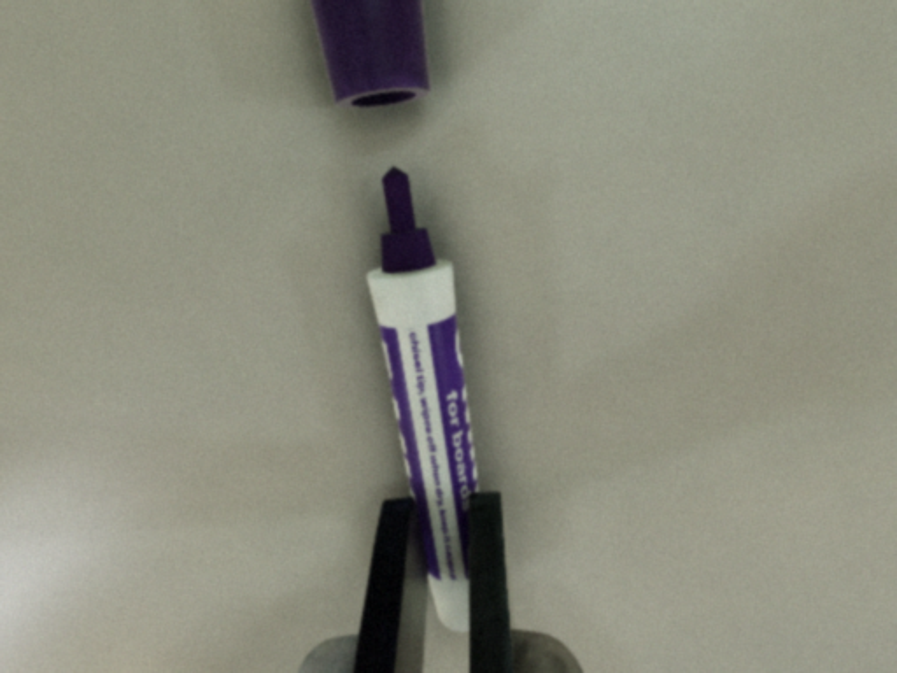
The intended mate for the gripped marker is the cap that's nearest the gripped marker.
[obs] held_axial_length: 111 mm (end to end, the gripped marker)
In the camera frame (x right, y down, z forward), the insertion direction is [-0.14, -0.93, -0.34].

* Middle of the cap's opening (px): [383, 99]
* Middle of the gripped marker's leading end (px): [393, 165]
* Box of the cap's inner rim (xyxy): [351, 91, 416, 106]
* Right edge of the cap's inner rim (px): [416, 94]
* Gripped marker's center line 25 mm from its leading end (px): [414, 296]
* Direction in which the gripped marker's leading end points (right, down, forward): [-0.13, -0.94, -0.32]
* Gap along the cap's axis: 10.5 mm
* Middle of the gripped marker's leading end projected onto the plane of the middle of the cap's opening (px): [382, 102]
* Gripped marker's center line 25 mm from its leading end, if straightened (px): [415, 295]
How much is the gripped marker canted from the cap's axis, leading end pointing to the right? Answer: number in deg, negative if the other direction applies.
1
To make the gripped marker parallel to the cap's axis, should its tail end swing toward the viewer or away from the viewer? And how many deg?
1 degree away
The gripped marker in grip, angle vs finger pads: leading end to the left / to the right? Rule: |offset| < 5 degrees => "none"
none
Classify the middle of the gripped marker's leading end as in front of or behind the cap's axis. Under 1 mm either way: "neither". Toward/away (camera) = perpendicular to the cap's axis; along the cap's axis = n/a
Behind
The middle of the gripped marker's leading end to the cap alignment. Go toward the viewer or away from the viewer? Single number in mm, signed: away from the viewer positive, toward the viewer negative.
-2.4
